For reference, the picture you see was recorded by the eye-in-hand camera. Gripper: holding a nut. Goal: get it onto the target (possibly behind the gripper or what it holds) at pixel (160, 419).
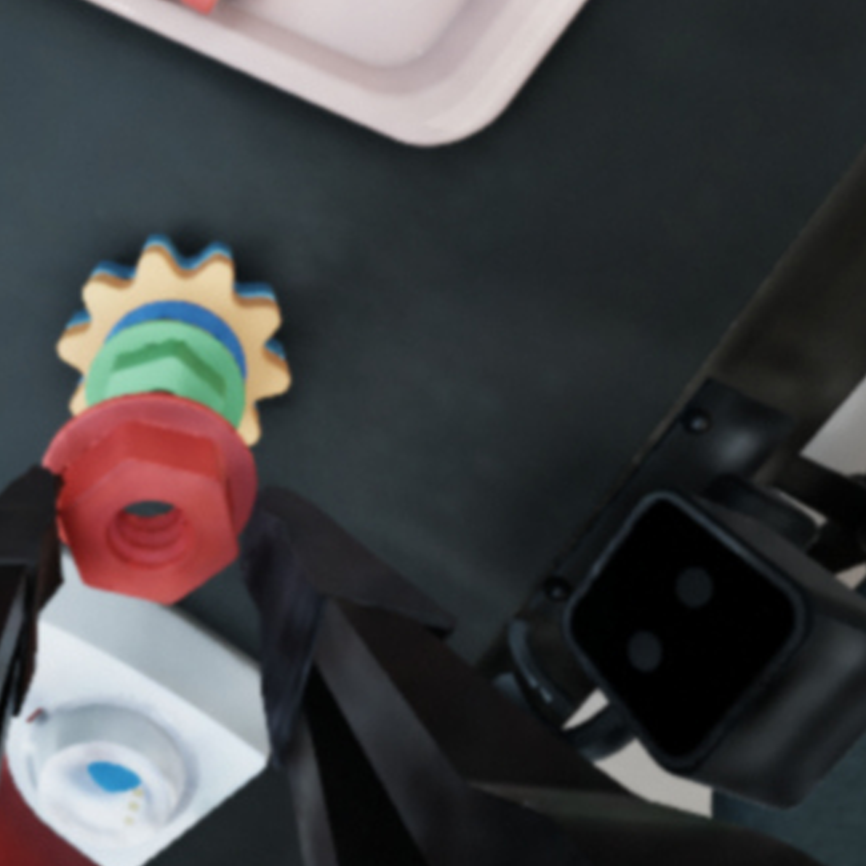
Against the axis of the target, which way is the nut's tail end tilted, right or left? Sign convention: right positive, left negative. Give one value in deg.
+8
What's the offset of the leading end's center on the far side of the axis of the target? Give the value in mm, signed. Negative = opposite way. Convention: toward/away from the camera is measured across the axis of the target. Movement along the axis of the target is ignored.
-3.8
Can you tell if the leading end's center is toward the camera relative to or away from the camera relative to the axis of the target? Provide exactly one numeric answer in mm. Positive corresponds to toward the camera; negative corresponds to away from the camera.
+3.8
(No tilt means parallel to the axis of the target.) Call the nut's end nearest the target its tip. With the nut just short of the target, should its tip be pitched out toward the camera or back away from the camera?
Back away from the camera
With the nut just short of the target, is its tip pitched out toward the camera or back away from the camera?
Out toward the camera
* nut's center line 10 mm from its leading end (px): (149, 524)
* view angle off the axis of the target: 25°
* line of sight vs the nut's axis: 37°
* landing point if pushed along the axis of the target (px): (162, 401)
